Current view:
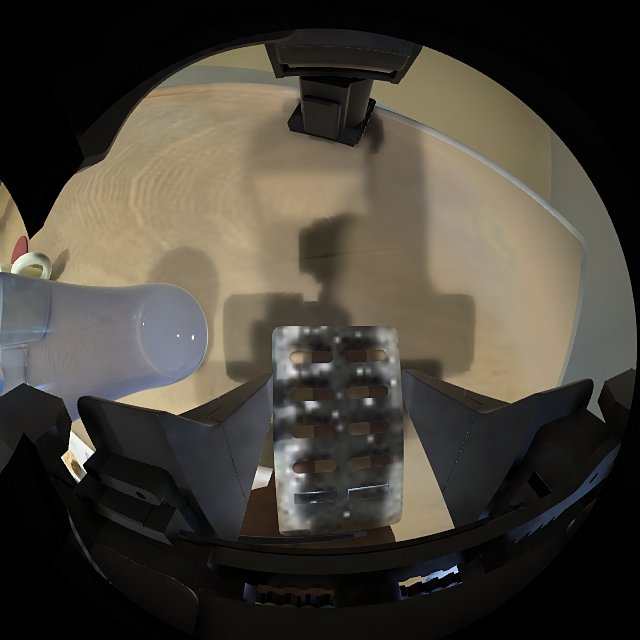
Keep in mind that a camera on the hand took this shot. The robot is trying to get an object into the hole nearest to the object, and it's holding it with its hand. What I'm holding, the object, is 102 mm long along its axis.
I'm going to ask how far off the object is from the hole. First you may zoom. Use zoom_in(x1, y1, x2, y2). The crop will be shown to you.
zoom_in(190, 250, 560, 620)
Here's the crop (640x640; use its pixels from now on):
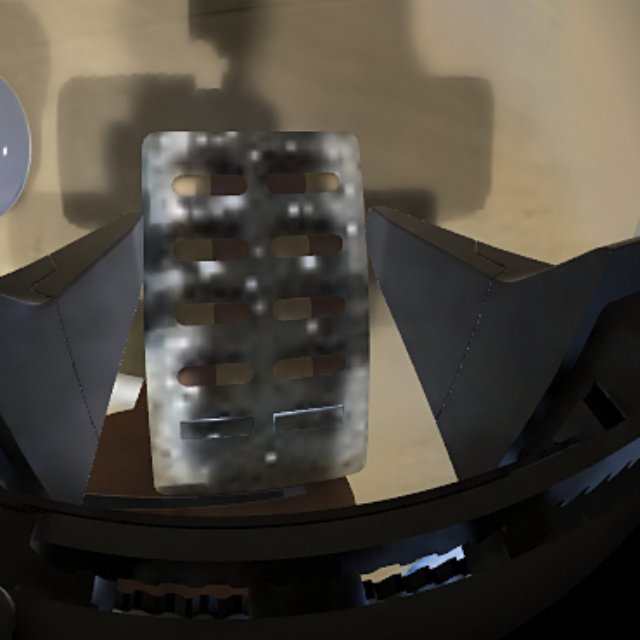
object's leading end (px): (264, 488)
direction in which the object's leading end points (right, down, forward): [0.03, 0.96, -0.27]
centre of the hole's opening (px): (173, 504)
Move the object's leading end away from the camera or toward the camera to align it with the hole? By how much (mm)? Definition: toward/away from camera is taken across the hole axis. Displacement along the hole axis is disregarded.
2.6 mm toward
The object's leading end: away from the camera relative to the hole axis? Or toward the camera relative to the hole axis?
away
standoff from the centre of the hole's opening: 2.1 mm
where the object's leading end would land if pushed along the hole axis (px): (263, 492)
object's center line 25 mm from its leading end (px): (263, 414)
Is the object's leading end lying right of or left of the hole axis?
right
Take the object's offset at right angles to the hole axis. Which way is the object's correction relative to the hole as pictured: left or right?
Left
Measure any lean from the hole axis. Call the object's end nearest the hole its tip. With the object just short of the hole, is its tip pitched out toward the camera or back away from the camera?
Out toward the camera
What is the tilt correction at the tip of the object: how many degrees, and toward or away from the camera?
18° away from the camera
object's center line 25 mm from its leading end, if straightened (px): (265, 429)
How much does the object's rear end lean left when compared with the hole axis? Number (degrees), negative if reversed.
-1
